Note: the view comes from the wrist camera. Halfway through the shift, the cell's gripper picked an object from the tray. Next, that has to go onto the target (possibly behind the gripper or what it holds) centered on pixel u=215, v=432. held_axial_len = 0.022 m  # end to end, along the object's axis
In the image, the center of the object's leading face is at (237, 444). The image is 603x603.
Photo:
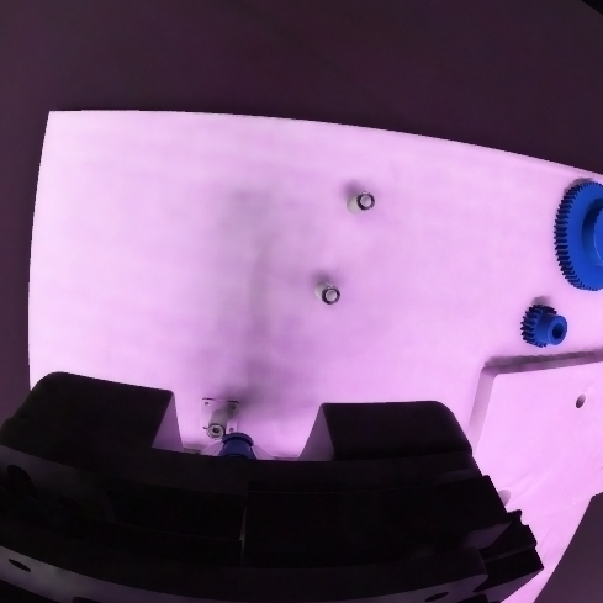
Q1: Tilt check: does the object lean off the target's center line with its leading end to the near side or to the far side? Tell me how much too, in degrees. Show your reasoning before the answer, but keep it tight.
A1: If it were straight, the object would be seen about 30° from end-on
It's seen about 38° from end-on
Its back end leans 38 - 30 = 8° to the far side, so its leading end points to the near side
Answer: near side, 8 degrees
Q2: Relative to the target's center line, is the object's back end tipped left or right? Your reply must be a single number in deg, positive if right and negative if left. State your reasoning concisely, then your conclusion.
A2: Leading end at (237, 444)
10 mm back along its center line: (236, 458)
If it were straight, that would be at (236, 456)
The difference has a component of 0.6 px right
At about 2.5 px/mm, that's 0.6 / 2.5 = 0.2 mm
Its back end leans asin(0.2 / 10) = 1° that way, so its leading end points left
Answer: 1
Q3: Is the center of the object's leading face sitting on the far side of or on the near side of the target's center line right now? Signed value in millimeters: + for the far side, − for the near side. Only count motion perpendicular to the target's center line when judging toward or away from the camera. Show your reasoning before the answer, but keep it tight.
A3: Leading end at (237, 444), target at (215, 432)
Gap along the axis ≈ 3.0 mm
Pushed straight on, it lands at (237, 441)
Its miss has a component of 5.5 px to the far side
Scale that way ≈ 1.94 px/mm
Offset = 5.5 / 1.94 = 2.8 mm
Answer: 2.8
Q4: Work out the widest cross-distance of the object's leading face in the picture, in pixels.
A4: 34 px
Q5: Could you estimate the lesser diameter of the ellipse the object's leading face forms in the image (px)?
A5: 25 px
